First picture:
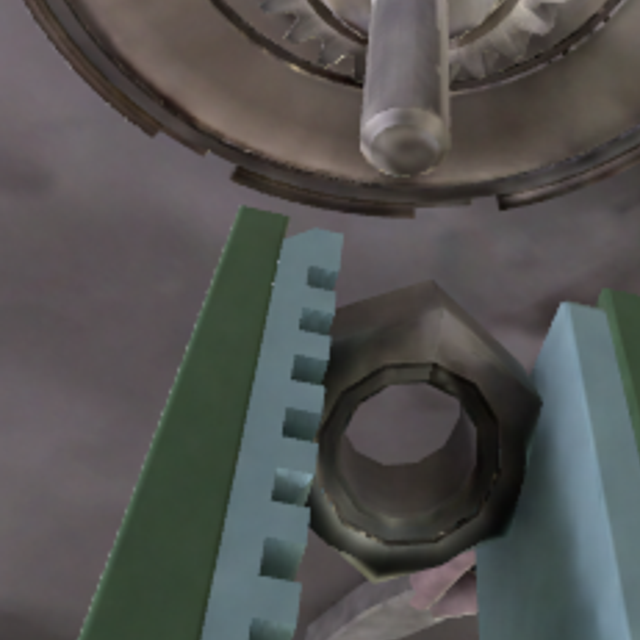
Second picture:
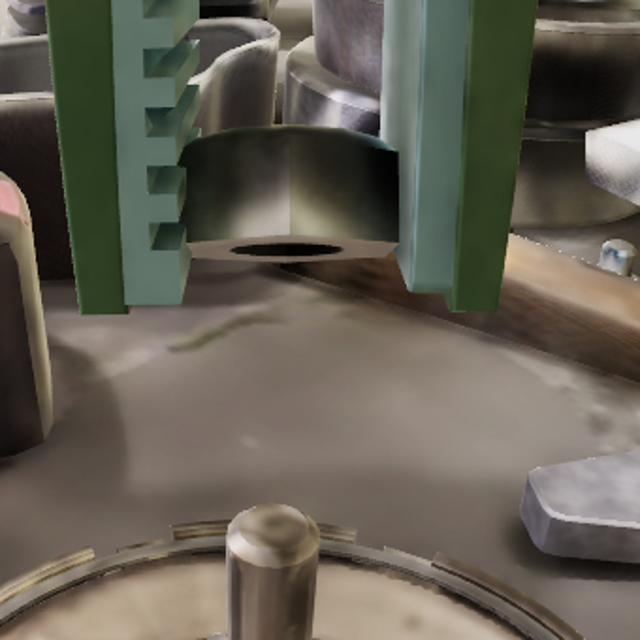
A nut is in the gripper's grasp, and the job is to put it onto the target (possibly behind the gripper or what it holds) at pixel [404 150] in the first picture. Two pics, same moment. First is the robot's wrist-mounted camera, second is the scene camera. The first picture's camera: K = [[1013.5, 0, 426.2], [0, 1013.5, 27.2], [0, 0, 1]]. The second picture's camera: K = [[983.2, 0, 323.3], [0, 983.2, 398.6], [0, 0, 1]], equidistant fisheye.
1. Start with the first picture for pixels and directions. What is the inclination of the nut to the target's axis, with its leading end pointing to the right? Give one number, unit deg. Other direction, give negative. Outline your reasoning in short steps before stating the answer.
Leading end at x=399, y=404
10 mm back along its center line: x=412, y=465
If it were straight, that would be at x=395, y=533
The difference has a component of 14.4 px to the right
At about 15.14 px/mm, that's 14.4 / 15.14 = 1.0 mm
Its back end leans asin(1.0 / 10) = 6° that way, so its leading end points to the left
Answer: -6
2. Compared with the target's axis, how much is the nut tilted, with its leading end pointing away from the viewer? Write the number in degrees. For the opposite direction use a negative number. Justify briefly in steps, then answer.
If it were straight, the nut would be seen about 54° from end-on
It's seen about 23° from end-on
Its back end leans 54 - 23 = 31° toward the viewer, so its leading end points away from the viewer
Answer: 31
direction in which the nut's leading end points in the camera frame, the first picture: [-0.11, -0.03, 0.99]
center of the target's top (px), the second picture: x=273, y=526
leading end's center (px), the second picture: x=287, y=250
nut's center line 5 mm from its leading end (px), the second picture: x=287, y=188
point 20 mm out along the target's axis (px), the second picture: x=280, y=349
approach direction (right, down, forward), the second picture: [-0.06, 0.82, 0.56]
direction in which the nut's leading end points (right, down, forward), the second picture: [0.01, 1.00, 0.04]
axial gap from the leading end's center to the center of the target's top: 29.2 mm
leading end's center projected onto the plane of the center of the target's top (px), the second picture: x=275, y=525
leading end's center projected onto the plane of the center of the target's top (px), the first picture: x=407, y=149
